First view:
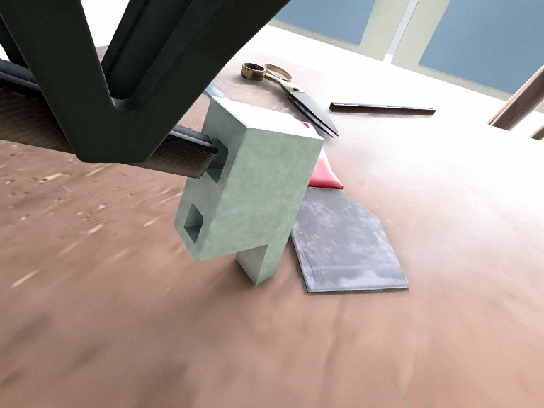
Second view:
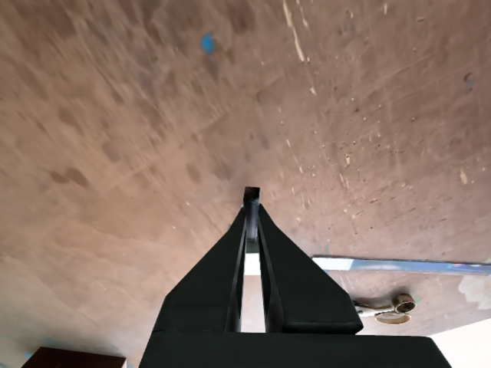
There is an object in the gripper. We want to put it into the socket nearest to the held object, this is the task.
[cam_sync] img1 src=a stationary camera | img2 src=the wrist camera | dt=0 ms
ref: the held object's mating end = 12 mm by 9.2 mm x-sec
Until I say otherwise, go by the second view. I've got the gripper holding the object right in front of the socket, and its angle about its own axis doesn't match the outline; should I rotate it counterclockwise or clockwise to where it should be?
Rotate it 8° counterclockwise.
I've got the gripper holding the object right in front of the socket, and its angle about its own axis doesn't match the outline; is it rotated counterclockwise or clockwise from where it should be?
It's rotated 8° clockwise from where it should be.
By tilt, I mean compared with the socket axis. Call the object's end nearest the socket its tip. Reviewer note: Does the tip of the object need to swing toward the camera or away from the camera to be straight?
The tip needs to swing 14° toward the camera.
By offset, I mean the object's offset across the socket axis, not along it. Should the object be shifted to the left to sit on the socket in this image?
Yes
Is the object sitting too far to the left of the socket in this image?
No
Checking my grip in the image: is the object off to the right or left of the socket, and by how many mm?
Right, 1.5 mm
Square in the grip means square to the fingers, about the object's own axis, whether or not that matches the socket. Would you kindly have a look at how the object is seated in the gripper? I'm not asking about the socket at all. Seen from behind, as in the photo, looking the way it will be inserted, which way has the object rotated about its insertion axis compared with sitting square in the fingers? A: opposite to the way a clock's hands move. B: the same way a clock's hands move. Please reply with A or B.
B
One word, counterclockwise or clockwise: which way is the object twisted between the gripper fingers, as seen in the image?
clockwise
